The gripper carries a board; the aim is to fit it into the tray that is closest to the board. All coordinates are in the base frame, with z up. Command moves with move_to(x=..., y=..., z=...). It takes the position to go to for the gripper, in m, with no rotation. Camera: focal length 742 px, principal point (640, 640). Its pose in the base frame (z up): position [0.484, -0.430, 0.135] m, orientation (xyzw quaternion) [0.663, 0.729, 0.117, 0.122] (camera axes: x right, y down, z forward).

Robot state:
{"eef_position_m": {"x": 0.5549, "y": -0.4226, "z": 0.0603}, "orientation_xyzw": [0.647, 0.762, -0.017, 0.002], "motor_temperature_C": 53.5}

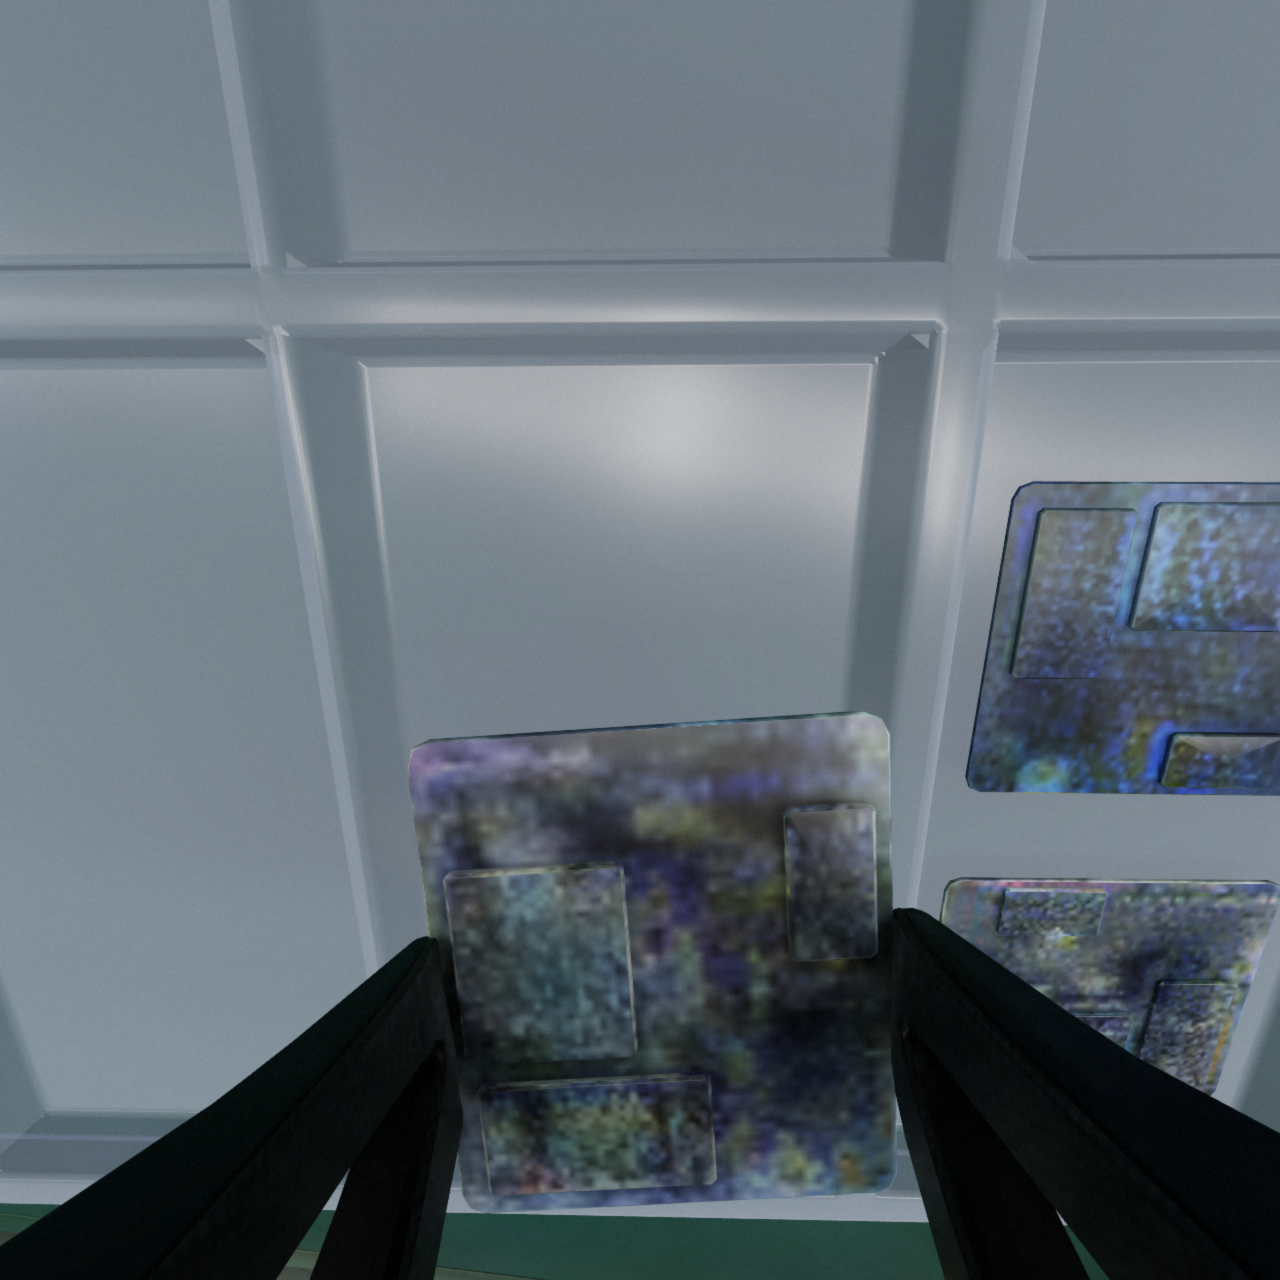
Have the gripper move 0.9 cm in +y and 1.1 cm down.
move_to(x=0.5549, y=-0.4136, z=0.0493)
